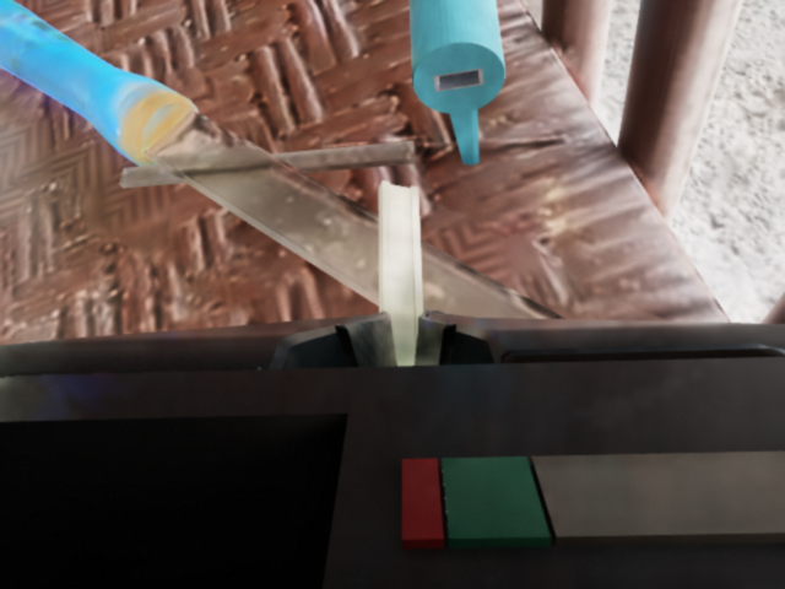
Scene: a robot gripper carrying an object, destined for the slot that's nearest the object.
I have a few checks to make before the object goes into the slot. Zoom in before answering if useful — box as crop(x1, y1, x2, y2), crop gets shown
crop(280, 30, 600, 350)
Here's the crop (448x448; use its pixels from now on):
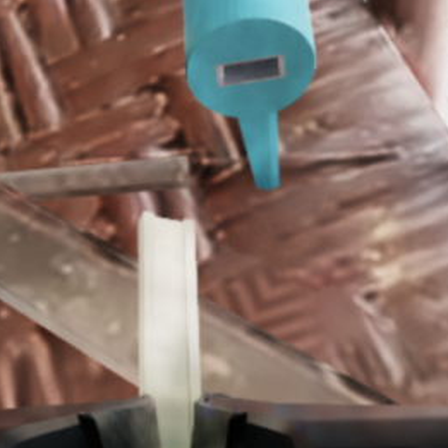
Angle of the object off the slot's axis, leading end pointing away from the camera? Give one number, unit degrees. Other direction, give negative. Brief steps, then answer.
Leading end at [166, 221]
30 mm back along its center line: [170, 400]
If it were straight, that would be at [169, 396]
The difference has a component of 4.4 px farther from the camera
At about 3.51 px/mm, that's 4.4 / 3.51 = 1.3 mm
Its rear end leans asin(1.3 / 30) = 2° that way, so its leading end points closer to the camera
Answer: -2
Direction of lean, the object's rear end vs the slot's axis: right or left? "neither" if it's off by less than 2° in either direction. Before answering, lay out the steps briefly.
Leading end at [166, 221]
30 mm back along its center line: [170, 400]
If it were straight, that would be at [169, 396]
The difference has a component of 0.2 px left
At about 7.37 px/mm, that's 0.2 / 7.37 = 0.0 mm
Its rear end leans asin(0.0 / 30) = 0° that way
Answer: neither
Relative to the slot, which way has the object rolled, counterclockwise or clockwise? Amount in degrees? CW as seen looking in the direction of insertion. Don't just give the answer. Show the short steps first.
Across its leading end, its midline runs from [140, 216] to [191, 225]
Matched to the slot, that would run from [140, 224] to [192, 217]
So it's rolled about 29° clockwise
Answer: clockwise, 29°
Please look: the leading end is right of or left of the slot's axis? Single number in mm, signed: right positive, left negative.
-14.3
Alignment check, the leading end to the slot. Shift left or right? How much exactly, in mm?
right, 14.3 mm
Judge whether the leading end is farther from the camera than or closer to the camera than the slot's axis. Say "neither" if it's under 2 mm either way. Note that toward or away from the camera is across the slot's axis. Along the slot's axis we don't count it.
farther
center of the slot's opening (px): [250, 71]
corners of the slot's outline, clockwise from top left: [220, 66], [277, 56], [280, 75], [224, 84]
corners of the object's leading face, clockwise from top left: [143, 211], [194, 220], [188, 231], [138, 222]
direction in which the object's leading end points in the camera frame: [-0.01, -0.89, 0.46]
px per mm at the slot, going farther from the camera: 4.8
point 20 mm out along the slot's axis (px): [258, 164]
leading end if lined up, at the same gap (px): [261, 199]
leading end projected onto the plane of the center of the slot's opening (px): [163, 94]
